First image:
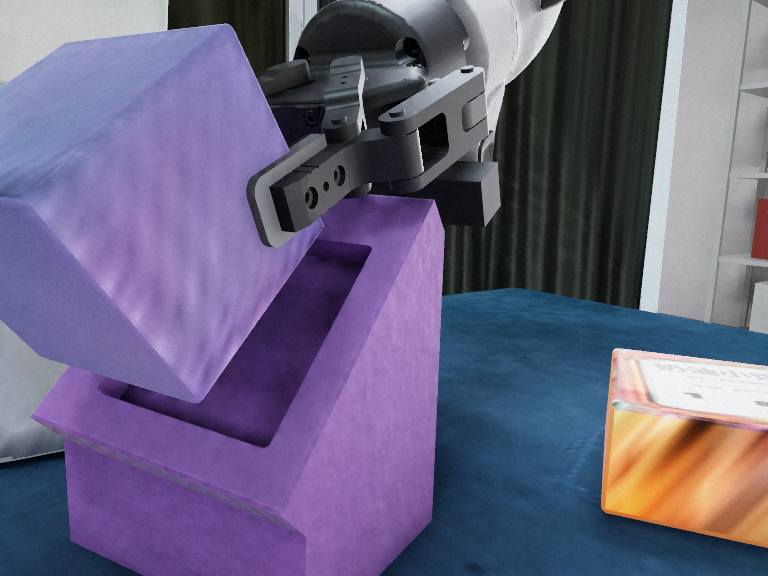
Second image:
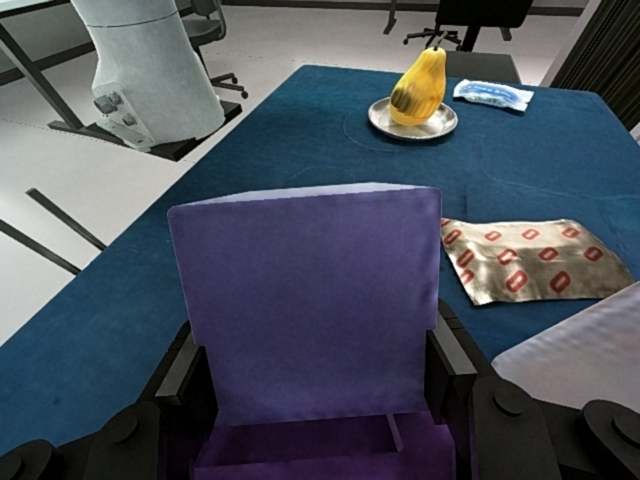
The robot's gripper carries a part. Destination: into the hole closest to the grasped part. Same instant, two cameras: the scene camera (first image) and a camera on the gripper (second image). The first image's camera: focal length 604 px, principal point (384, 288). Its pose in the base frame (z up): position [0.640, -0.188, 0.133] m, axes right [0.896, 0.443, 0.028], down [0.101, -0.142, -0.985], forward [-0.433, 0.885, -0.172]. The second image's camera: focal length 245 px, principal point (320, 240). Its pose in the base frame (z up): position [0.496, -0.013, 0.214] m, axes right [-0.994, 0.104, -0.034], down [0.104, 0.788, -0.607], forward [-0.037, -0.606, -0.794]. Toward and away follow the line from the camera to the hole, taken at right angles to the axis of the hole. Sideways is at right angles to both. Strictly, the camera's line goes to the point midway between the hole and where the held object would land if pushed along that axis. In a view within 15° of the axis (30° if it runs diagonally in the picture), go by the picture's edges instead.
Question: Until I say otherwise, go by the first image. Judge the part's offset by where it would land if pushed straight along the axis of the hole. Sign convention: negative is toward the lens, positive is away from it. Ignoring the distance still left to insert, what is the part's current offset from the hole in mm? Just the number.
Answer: 9.7
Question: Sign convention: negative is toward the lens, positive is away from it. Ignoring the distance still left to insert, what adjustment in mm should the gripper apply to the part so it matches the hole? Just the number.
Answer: -9.7
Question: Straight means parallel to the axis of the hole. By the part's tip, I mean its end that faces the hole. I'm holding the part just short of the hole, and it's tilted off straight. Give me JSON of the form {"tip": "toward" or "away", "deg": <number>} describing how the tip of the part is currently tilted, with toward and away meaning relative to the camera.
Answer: {"tip": "toward", "deg": 3.9}
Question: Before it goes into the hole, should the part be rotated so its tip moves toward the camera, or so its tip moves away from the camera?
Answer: It should be rotated so its tip moves away from the camera.
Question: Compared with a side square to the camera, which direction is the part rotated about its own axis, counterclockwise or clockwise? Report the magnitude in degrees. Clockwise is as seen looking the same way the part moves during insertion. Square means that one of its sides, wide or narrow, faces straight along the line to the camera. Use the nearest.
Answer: counterclockwise, 29.4 deg
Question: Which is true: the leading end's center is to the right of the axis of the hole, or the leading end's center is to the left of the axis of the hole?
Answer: left
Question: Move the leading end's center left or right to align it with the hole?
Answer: right
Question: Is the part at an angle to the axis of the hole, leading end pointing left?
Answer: yes
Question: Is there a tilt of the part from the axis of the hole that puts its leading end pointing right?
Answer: no
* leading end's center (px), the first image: (187, 292)
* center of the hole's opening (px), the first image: (235, 318)
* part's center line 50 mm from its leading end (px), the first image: (97, 166)
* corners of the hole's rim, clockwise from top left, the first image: (213, 225), (373, 246), (267, 449), (94, 391)
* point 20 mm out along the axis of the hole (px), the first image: (205, 281)
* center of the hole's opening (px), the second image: (298, 375)
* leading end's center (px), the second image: (320, 346)
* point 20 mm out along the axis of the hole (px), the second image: (293, 335)
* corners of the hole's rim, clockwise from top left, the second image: (244, 338), (363, 327), (405, 451), (170, 470)
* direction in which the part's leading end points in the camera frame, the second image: [0.07, 0.97, 0.25]
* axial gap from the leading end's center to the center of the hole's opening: 13.1 mm
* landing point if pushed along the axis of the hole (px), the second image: (323, 372)
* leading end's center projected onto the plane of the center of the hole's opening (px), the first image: (208, 315)
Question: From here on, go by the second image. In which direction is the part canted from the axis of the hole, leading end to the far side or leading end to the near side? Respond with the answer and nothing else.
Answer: far side
